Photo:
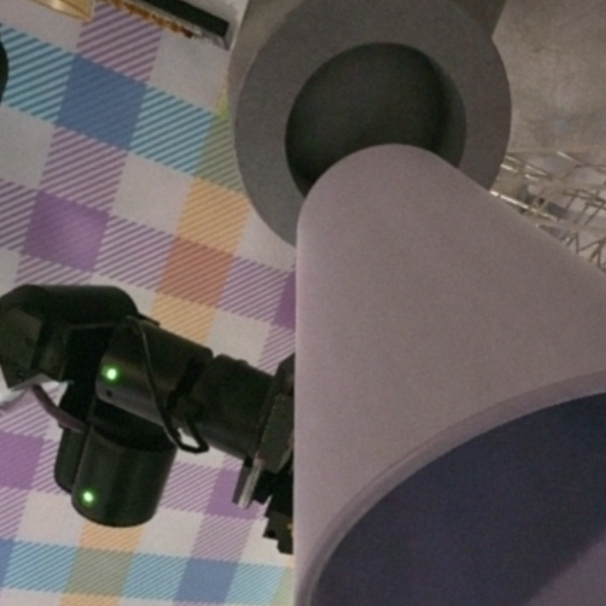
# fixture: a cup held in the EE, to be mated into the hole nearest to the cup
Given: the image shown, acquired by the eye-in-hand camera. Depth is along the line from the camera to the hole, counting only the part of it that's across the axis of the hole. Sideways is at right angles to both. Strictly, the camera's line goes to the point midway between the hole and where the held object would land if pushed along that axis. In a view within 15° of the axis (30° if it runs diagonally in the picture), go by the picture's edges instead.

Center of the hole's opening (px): (378, 144)
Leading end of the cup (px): (385, 231)
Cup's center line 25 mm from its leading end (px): (403, 267)
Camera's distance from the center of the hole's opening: 22.4 cm
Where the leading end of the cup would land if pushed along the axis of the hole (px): (364, 190)
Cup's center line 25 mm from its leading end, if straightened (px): (404, 269)
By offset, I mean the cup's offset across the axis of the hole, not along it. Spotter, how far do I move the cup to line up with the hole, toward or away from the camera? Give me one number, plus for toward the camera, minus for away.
+13 mm
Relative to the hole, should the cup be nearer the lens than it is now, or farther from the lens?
Nearer
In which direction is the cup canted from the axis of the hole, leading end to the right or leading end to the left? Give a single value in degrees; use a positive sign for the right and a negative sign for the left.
+0.1
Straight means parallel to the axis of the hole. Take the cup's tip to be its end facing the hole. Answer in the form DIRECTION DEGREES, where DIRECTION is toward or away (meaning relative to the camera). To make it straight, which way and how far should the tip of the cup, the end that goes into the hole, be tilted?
toward 2.0
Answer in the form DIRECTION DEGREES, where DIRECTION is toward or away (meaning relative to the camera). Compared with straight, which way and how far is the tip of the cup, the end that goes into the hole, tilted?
away 2.0
